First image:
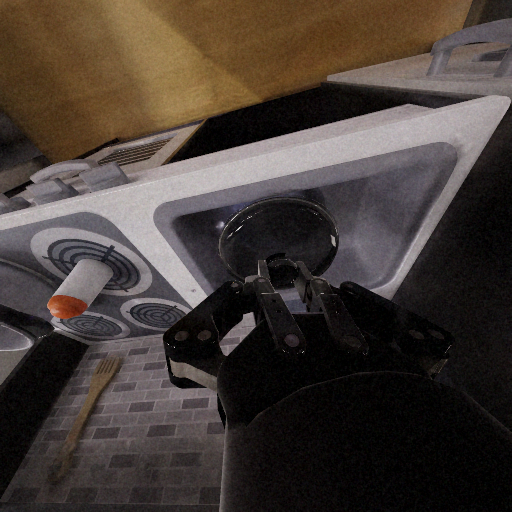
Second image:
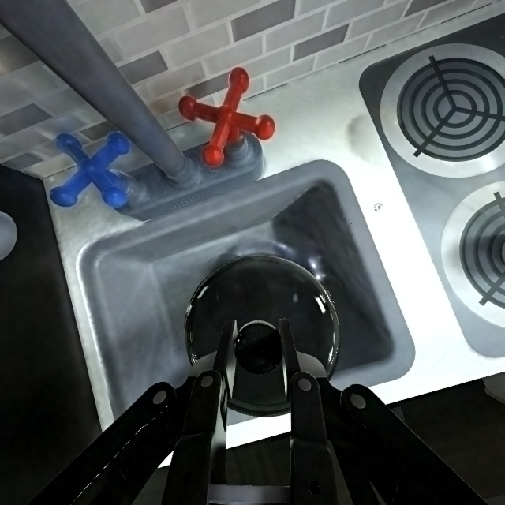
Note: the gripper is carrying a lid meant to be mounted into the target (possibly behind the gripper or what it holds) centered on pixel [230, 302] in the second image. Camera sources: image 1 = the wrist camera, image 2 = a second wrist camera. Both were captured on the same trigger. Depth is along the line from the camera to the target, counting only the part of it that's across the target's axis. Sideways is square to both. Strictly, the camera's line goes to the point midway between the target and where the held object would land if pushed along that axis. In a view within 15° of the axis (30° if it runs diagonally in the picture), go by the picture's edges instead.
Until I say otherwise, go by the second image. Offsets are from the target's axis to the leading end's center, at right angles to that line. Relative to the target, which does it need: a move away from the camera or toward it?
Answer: toward
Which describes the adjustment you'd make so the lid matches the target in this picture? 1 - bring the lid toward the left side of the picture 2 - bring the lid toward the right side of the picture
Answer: 1
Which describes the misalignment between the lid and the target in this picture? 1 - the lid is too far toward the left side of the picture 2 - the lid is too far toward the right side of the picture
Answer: 2
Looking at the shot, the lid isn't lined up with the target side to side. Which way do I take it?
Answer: Left
